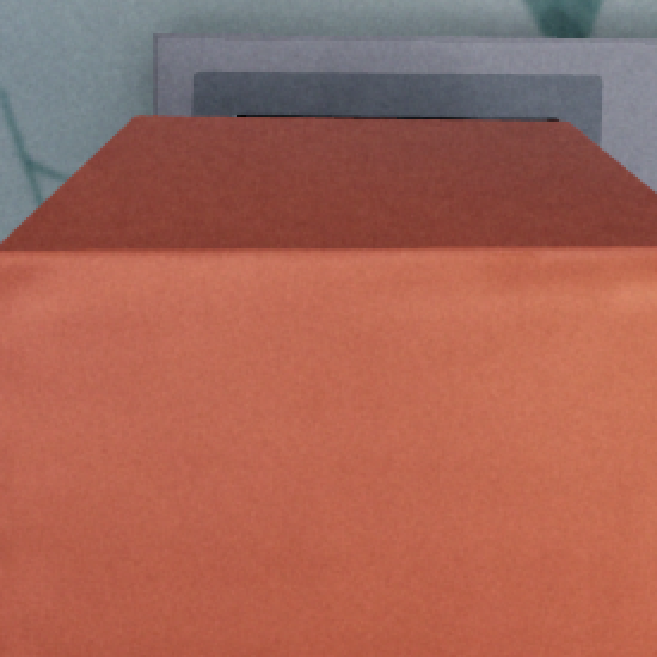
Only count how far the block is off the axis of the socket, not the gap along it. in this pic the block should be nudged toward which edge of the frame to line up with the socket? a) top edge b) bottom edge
b
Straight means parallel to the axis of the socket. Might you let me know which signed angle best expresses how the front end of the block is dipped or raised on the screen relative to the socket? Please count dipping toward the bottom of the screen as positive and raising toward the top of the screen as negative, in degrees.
-7°
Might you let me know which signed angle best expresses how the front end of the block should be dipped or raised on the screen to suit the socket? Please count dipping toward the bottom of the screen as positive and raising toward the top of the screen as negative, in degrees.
+7°
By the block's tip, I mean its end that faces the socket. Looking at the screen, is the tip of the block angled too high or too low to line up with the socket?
Too high
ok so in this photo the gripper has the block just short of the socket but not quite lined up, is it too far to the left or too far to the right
too far to the left
